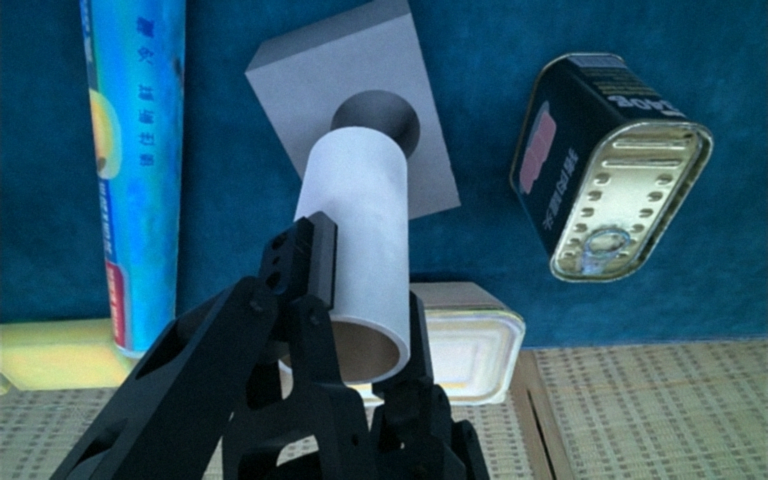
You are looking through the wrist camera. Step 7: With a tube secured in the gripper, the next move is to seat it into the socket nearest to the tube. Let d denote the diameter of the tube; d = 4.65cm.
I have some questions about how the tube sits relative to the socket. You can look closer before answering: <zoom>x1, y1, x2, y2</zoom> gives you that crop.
<zoom>100, 0, 530, 430</zoom>
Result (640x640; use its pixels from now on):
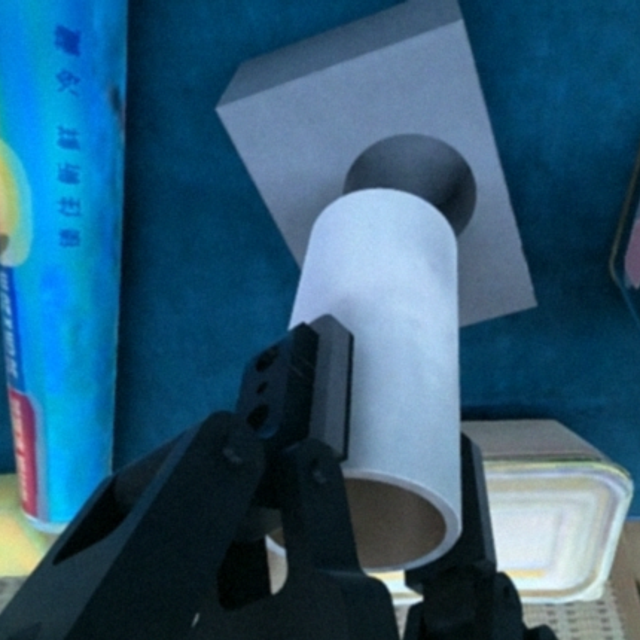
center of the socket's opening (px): x=409, y=198
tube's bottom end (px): x=383, y=251
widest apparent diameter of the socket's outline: 134 px
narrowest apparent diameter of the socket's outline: 121 px
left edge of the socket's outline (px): x=342, y=198
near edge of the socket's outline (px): x=410, y=132
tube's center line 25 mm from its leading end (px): x=377, y=305
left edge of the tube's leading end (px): x=310, y=249
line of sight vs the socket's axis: 26.9 deg
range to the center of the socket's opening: 23.8 cm
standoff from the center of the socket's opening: 32.8 mm
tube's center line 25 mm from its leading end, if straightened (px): x=382, y=297
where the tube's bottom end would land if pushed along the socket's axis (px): x=384, y=203

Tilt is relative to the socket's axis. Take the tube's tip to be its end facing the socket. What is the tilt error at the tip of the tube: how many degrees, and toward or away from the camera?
6.5° toward the camera

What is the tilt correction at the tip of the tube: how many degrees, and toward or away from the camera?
6.5° away from the camera

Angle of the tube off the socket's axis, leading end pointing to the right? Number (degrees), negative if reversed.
3.3

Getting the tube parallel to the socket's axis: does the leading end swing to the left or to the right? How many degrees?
3.3 deg left

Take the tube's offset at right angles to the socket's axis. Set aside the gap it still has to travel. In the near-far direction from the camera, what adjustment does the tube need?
Move it nearer the camera.
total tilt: 7.3 deg
